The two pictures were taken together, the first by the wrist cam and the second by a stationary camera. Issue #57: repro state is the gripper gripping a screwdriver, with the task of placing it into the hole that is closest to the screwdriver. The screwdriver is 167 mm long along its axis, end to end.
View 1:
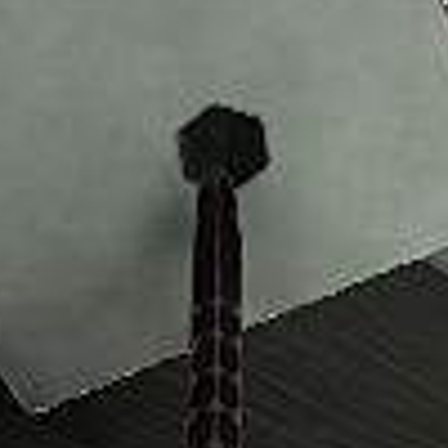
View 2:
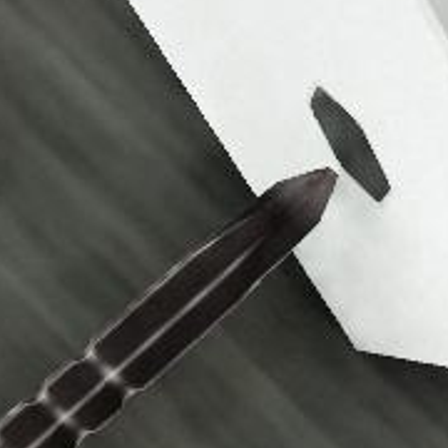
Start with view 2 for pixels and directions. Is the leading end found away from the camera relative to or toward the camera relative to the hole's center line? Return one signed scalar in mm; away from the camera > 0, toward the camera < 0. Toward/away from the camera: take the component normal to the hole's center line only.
+1

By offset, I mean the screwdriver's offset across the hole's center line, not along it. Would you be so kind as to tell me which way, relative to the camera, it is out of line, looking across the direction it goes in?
Away from the camera

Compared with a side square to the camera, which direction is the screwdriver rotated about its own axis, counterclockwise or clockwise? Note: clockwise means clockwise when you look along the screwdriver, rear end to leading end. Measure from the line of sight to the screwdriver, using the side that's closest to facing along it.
Clockwise

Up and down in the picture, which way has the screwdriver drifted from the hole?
Down

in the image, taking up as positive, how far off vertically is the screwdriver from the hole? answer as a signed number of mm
-1 mm

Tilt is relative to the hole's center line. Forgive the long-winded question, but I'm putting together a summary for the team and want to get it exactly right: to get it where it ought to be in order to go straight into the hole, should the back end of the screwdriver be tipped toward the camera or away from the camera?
Toward

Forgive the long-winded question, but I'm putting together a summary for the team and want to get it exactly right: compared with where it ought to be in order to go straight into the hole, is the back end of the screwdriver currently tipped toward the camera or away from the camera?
Away

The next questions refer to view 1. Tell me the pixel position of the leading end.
[218, 168]

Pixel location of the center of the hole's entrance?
[222, 149]

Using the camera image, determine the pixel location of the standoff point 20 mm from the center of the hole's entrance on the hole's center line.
[225, 228]

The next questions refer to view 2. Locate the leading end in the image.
[333, 170]

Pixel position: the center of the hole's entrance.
[349, 145]

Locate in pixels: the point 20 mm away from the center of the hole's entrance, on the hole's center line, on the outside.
[149, 265]

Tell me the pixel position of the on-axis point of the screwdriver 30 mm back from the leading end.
[70, 407]

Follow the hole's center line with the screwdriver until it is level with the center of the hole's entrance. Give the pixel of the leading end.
[353, 158]

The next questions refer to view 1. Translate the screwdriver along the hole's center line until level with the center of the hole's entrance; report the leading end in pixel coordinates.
[218, 161]

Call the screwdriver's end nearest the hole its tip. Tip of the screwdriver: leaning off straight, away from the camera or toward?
Toward
